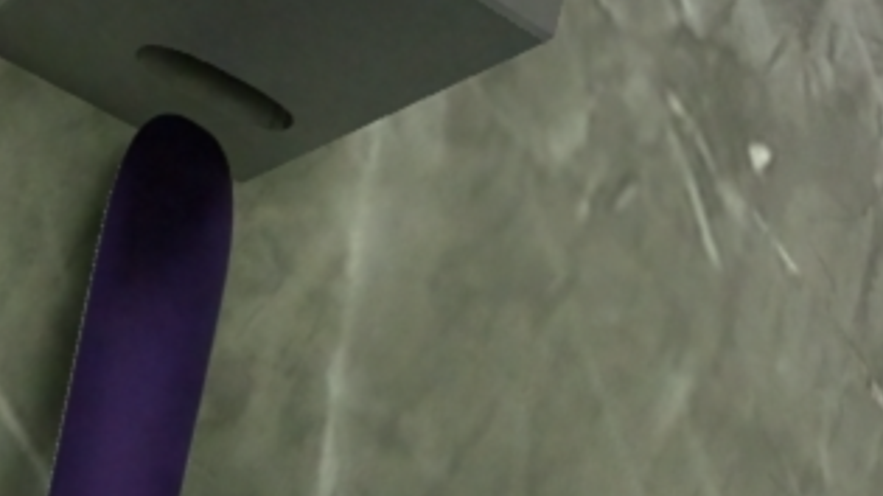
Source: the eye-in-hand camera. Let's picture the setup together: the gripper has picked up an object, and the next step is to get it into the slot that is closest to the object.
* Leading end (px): (190, 126)
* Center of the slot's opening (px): (215, 88)
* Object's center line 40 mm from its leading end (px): (130, 400)
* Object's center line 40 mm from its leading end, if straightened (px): (100, 419)
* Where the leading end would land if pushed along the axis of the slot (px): (200, 94)

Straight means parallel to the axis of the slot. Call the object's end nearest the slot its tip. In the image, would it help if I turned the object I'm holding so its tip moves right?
Yes

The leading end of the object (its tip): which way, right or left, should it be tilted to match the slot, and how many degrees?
Right, 4°

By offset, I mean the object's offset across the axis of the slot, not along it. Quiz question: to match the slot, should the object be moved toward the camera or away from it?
Toward it

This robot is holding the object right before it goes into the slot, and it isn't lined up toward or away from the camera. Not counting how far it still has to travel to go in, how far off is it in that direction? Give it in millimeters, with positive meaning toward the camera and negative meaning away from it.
-3 mm

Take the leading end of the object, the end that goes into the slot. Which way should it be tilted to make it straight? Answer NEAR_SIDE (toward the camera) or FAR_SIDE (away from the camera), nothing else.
NEAR_SIDE

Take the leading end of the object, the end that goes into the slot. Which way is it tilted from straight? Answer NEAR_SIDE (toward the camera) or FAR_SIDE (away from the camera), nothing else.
FAR_SIDE
